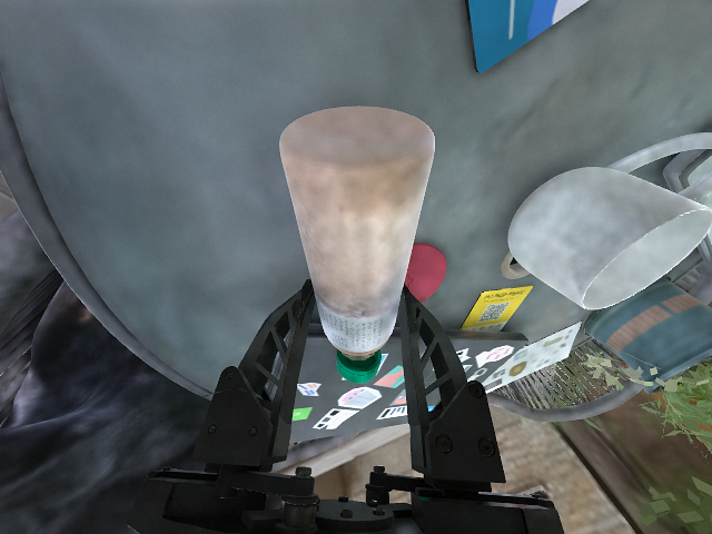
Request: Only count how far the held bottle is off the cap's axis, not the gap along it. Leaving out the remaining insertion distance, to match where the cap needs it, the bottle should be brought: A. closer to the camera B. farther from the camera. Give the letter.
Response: B
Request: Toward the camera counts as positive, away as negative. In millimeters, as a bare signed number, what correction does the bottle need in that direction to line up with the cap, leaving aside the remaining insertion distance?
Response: -5
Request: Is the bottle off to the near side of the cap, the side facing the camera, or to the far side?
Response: near
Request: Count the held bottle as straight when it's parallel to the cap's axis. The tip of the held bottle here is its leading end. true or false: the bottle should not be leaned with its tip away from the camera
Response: true
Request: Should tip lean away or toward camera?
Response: toward
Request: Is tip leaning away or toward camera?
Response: away
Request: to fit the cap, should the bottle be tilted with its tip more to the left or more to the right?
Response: left
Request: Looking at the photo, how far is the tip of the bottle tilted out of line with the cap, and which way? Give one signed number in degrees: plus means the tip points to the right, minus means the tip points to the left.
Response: 4°
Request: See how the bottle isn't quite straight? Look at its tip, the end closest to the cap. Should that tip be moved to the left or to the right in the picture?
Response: Left
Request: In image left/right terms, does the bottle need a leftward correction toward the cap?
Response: No
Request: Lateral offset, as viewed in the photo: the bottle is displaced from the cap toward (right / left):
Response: Left
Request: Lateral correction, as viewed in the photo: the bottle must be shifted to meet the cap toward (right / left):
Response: Right
